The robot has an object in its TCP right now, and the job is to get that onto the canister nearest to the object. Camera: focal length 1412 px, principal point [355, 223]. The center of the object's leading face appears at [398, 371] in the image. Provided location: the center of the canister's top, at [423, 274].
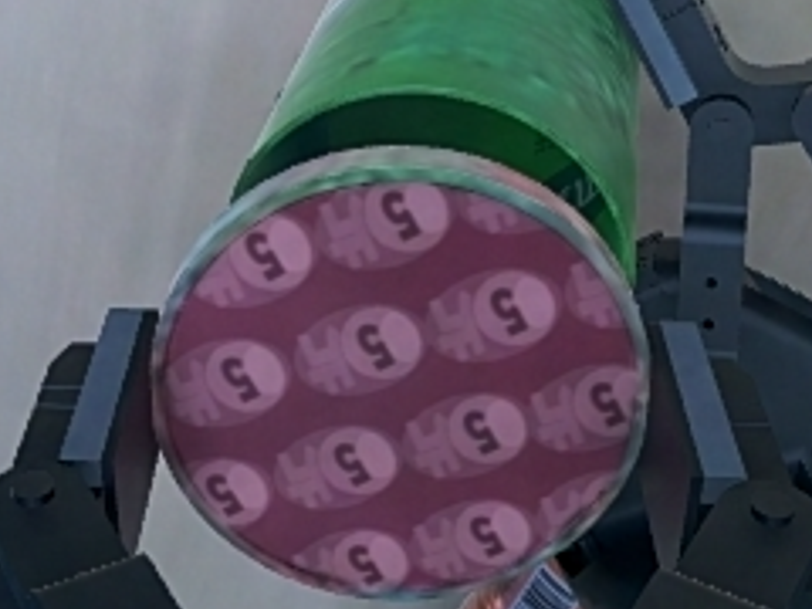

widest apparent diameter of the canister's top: 418 px
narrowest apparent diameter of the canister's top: 344 px
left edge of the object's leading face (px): [159, 322]
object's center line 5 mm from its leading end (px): [399, 389]
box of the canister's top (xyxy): [221, 85, 634, 437]
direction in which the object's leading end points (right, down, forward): [0.02, -0.41, 0.91]
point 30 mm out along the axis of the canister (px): [392, 387]
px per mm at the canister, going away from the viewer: 5.2
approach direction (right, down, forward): [0.19, -0.51, 0.84]
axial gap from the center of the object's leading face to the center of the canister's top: 24.9 mm
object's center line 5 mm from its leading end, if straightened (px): [393, 392]
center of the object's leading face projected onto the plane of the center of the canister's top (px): [423, 279]
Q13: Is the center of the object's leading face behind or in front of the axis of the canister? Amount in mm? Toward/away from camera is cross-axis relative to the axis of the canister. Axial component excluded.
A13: behind, 0.9 mm
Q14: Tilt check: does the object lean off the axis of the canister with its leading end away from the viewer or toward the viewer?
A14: away
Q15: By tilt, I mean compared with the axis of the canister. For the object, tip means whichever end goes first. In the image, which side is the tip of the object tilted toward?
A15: Left
